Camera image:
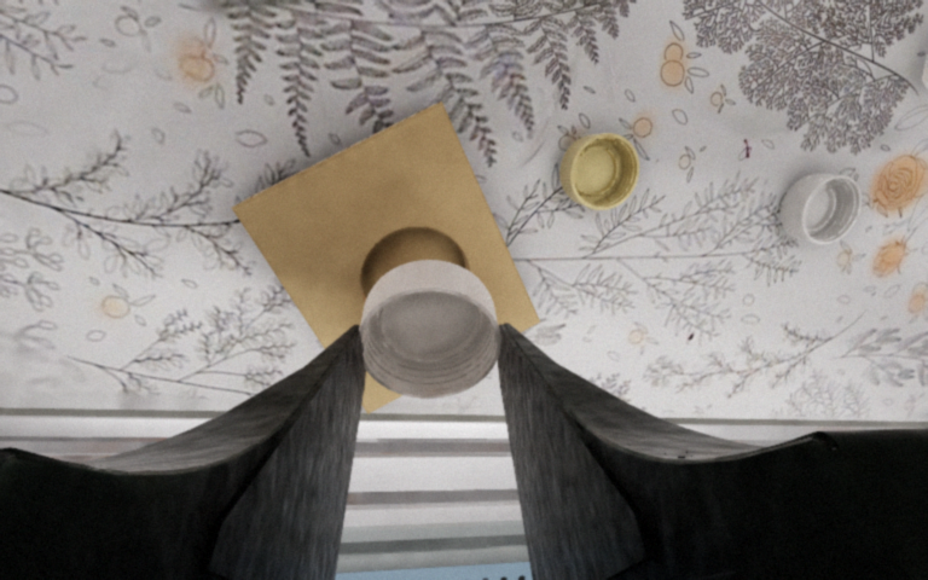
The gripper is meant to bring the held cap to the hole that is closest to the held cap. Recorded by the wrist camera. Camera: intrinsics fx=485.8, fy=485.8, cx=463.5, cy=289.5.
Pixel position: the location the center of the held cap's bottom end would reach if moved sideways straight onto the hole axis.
[429, 311]
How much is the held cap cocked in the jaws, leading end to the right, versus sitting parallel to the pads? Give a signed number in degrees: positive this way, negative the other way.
0
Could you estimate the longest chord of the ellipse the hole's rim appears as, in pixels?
111
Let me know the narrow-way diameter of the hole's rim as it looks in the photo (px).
105
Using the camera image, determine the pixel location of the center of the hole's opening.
[416, 281]
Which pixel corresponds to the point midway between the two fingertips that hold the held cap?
[429, 317]
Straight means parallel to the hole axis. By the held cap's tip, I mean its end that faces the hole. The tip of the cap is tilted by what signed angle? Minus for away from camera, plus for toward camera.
+12°
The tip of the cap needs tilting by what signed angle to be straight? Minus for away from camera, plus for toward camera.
-12°
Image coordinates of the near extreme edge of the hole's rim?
[395, 230]
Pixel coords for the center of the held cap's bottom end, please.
[429, 313]
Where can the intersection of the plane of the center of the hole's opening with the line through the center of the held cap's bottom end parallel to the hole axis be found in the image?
[417, 283]
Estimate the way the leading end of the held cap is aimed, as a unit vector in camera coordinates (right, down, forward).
[-0.07, -0.55, 0.83]
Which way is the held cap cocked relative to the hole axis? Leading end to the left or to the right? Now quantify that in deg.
13° right
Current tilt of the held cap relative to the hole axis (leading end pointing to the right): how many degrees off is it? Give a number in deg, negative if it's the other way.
13
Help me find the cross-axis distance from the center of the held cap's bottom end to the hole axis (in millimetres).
1
